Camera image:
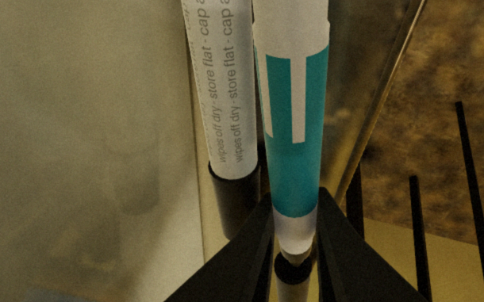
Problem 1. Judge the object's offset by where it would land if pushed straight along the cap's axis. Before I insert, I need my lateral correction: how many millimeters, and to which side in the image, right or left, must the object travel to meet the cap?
2 mm, left
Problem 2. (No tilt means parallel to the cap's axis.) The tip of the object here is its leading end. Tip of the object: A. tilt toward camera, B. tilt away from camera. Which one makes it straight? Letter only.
A
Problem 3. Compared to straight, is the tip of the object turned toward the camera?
No
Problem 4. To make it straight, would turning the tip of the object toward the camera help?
Yes
